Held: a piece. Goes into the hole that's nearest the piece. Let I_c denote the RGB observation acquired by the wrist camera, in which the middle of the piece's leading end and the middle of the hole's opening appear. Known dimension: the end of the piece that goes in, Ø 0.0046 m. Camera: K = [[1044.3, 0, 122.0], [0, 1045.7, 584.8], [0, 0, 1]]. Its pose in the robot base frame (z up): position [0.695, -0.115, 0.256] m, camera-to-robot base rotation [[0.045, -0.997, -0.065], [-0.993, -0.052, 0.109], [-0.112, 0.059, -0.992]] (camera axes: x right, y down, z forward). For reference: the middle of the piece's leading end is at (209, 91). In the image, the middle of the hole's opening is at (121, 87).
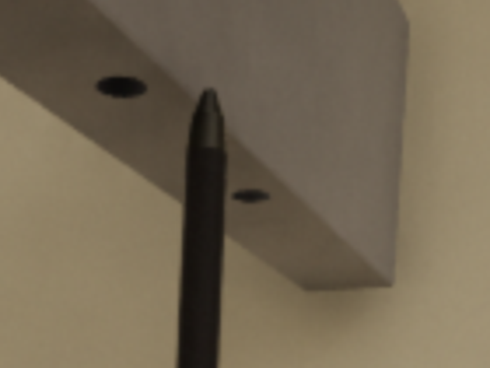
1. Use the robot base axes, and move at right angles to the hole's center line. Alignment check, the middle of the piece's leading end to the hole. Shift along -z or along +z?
-z

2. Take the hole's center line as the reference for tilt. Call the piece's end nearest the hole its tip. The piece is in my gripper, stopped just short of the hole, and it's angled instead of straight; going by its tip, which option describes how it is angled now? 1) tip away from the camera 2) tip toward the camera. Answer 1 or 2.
1

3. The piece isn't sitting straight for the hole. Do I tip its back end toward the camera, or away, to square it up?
Away

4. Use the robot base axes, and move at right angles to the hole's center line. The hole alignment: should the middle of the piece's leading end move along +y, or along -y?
+y

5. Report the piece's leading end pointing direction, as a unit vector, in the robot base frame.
[1.00, 0.01, -0.08]

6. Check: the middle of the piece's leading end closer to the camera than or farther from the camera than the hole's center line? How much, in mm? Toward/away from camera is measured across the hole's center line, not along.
closer, 2 mm

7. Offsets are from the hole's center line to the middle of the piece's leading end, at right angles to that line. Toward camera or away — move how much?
2 mm away from the camera.

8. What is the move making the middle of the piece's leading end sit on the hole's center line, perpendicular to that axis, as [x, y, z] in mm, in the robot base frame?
[0.0, 9.7, -1.4]

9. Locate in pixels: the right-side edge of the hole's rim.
(147, 88)

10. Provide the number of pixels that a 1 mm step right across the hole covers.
9.1

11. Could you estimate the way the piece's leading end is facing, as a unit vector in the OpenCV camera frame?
[0.05, -1.00, 0.02]

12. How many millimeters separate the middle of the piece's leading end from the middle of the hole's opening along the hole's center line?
1 mm

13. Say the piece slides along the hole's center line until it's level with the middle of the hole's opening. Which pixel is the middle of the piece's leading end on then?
(209, 82)
